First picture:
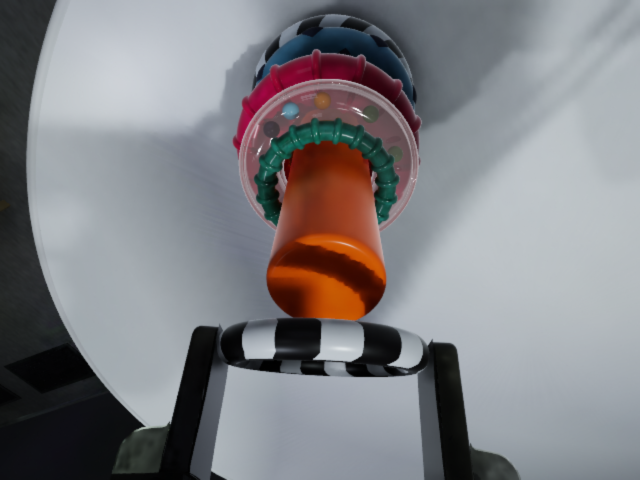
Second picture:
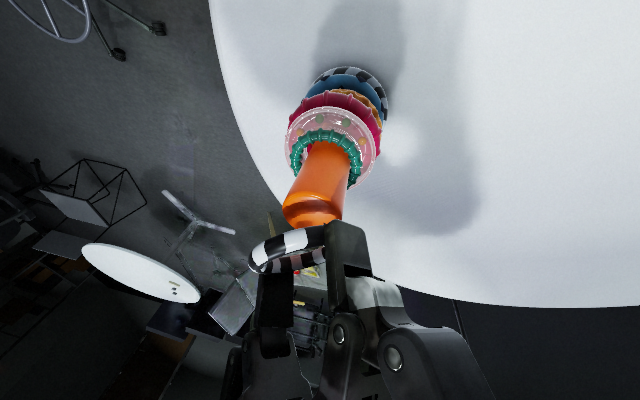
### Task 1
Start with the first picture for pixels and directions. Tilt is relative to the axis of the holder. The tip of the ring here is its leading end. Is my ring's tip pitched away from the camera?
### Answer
No.
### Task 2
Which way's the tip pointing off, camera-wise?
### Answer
Toward the camera.
